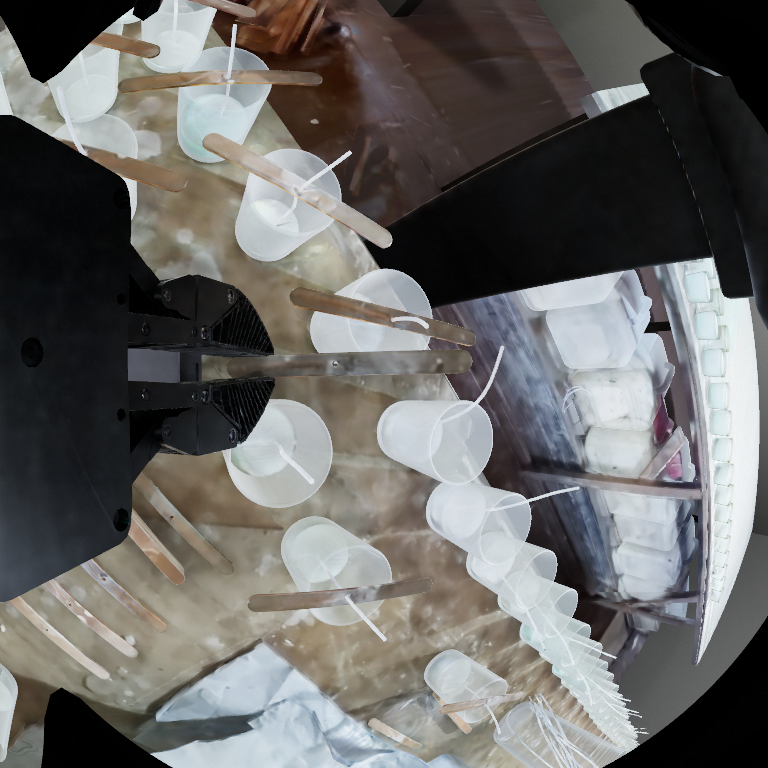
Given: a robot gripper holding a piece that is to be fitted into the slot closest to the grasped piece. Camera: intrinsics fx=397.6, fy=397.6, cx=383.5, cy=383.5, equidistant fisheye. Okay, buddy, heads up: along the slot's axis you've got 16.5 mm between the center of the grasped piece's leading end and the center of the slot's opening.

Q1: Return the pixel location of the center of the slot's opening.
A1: [197, 375]
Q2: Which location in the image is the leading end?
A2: [227, 367]
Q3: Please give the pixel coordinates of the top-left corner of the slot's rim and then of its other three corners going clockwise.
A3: [195, 363], [198, 363], [198, 386], [196, 387]
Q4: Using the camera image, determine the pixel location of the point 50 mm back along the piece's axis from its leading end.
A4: [321, 364]
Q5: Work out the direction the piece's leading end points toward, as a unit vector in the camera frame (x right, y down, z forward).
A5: [-0.99, 0.02, 0.10]
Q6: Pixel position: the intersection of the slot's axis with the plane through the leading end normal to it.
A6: [225, 374]
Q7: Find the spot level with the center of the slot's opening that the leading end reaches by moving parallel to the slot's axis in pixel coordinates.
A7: [198, 368]
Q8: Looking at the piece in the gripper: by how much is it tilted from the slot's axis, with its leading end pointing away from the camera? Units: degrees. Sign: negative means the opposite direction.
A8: 6
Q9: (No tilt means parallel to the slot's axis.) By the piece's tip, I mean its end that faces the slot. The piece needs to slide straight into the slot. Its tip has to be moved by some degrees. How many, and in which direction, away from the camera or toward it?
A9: 6 degrees, toward the camera.
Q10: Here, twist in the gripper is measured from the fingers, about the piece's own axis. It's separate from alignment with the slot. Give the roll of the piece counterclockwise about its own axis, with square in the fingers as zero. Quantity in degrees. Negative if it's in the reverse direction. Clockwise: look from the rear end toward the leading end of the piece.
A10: -1
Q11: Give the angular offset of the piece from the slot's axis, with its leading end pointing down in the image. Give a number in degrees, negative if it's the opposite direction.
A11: 1
